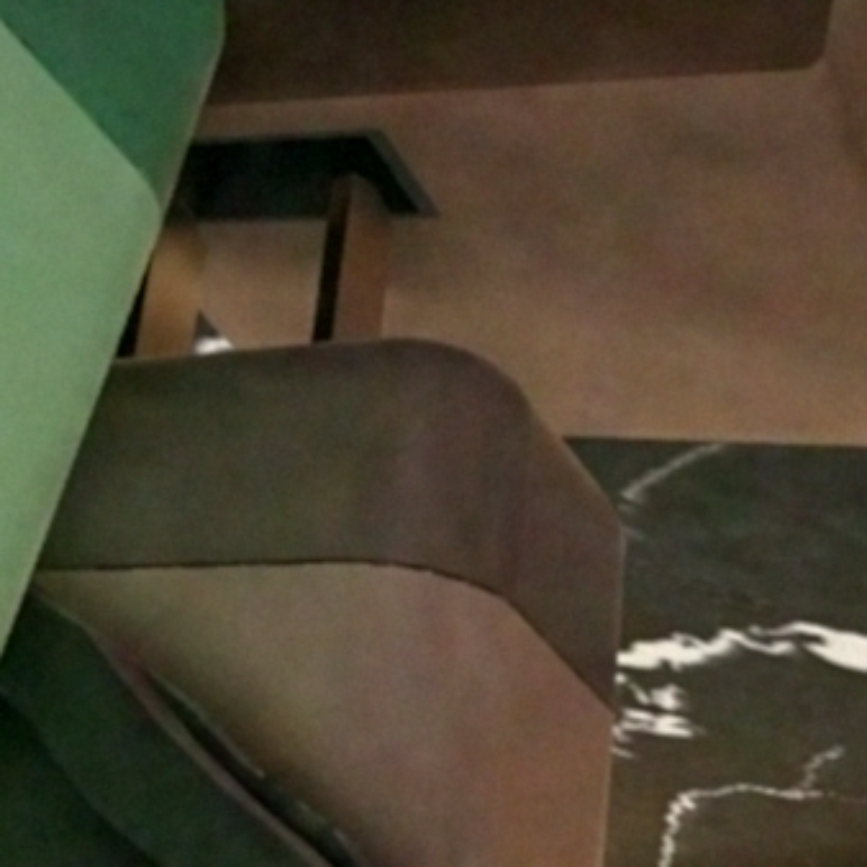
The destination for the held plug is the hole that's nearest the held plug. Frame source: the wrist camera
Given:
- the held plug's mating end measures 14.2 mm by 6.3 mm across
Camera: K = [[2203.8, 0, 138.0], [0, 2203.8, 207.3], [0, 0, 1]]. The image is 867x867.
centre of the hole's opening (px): [277, 179]
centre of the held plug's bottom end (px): [270, 201]
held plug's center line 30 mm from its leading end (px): [196, 675]
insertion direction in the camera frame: [0.29, -0.83, 0.47]
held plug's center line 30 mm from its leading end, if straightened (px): [126, 657]
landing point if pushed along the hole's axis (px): [277, 178]
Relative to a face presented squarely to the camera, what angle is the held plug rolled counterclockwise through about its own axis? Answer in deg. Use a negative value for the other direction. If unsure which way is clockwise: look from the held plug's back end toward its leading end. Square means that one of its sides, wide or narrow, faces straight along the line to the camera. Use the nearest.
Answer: 30
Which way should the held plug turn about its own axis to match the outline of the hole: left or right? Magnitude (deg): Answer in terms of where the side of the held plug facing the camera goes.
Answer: left, 2°
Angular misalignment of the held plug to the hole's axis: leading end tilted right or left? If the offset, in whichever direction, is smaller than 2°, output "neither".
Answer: left
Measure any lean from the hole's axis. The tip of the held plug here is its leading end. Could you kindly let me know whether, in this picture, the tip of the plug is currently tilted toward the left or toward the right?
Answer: The tip is tilted toward the left.
